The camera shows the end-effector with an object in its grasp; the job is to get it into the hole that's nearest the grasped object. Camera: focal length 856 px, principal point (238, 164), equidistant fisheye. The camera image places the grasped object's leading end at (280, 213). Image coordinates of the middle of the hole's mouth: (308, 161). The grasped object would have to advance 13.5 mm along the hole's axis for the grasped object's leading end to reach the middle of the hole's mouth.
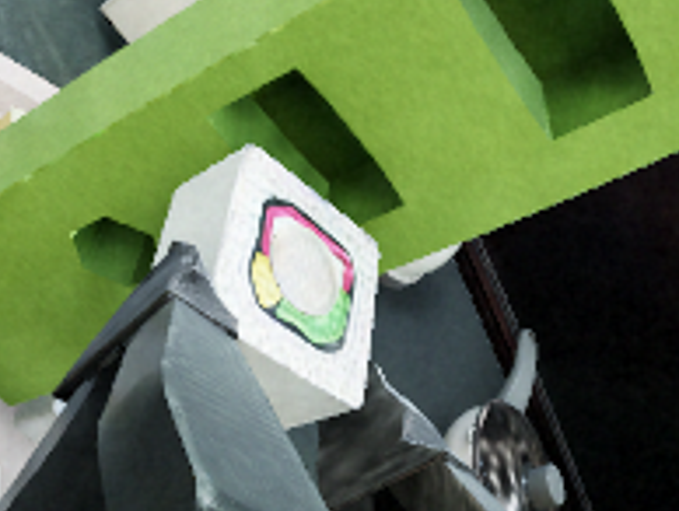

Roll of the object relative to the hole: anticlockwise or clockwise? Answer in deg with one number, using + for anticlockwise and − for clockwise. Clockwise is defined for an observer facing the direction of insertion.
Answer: 7
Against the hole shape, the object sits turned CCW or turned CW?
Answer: CCW
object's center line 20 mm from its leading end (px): (264, 298)
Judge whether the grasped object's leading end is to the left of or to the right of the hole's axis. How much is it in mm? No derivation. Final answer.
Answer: 3.4 mm left
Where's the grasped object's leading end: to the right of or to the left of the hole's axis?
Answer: left
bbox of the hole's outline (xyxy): [202, 65, 409, 243]
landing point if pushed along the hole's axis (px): (290, 169)
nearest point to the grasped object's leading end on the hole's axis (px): (300, 205)
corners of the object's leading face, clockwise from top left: (179, 182), (249, 139), (379, 243), (306, 275)
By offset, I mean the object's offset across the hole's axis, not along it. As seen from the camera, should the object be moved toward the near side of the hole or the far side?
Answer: near
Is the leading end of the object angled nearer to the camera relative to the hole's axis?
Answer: yes
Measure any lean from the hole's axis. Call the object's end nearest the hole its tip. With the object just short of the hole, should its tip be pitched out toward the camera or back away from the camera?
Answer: Back away from the camera
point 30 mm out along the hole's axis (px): (288, 267)
